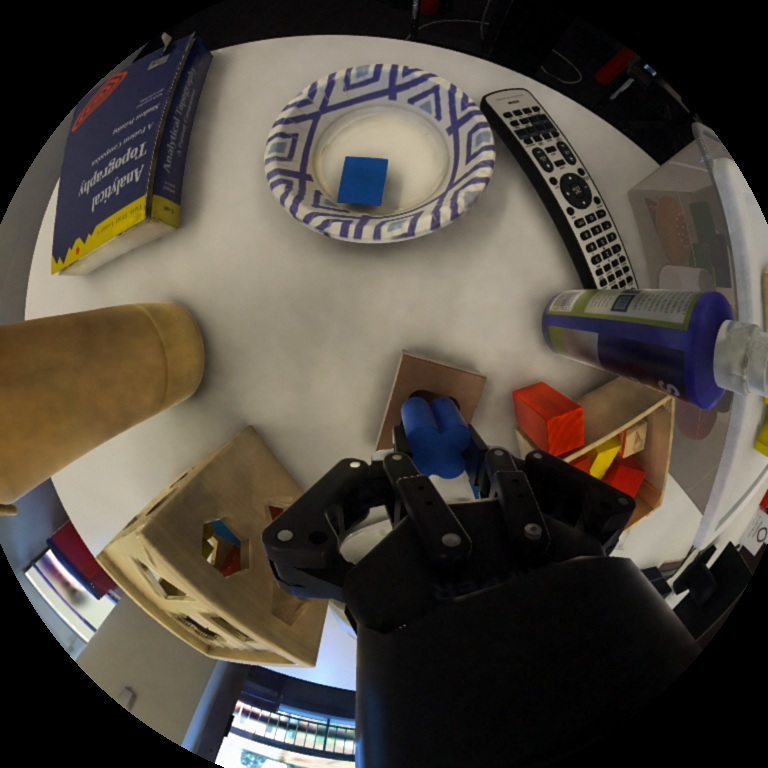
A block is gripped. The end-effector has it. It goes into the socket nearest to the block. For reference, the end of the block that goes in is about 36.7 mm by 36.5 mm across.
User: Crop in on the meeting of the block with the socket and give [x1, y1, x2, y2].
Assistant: [350, 370, 480, 500]
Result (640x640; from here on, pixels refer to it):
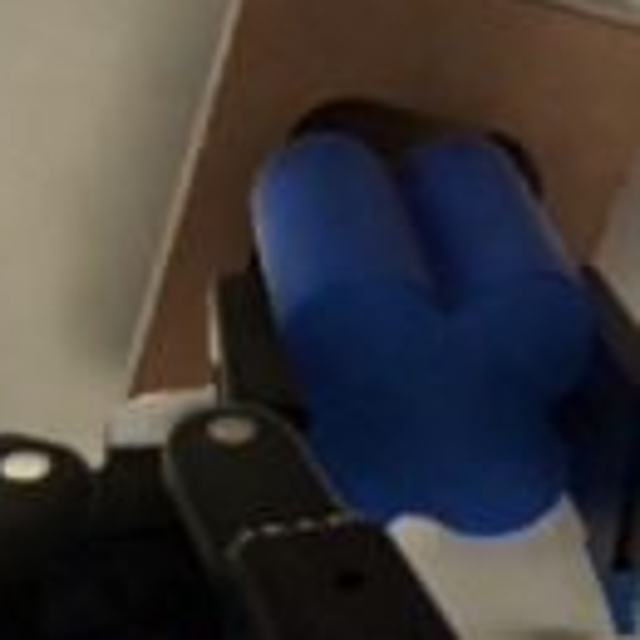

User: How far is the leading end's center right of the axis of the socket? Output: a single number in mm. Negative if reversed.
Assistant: -2.2

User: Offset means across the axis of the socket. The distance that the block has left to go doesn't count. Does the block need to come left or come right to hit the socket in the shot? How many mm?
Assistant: Right, 2.2 mm

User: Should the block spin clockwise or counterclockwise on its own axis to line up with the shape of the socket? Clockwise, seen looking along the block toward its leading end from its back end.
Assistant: Clockwise

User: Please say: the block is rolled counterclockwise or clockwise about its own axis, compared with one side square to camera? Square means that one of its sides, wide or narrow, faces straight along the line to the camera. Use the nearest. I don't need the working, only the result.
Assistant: Clockwise

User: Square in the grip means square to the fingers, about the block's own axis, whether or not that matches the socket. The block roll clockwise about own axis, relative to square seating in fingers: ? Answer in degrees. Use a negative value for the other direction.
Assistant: 1

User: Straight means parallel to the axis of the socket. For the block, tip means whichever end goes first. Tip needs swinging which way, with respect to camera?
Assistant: Away from the camera.

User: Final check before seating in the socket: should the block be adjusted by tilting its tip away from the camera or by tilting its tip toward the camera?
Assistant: It should be adjusted by tilting its tip 6° away from the camera.

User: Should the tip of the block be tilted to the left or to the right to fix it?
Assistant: The tip should be tilted to the right.
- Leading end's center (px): [381, 255]
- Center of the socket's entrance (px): [394, 240]
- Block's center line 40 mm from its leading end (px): [436, 421]
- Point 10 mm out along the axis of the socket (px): [402, 269]
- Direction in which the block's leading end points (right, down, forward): [-0.02, -0.35, 0.94]
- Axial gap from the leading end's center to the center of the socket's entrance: 4.5 mm
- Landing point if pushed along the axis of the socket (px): [378, 242]
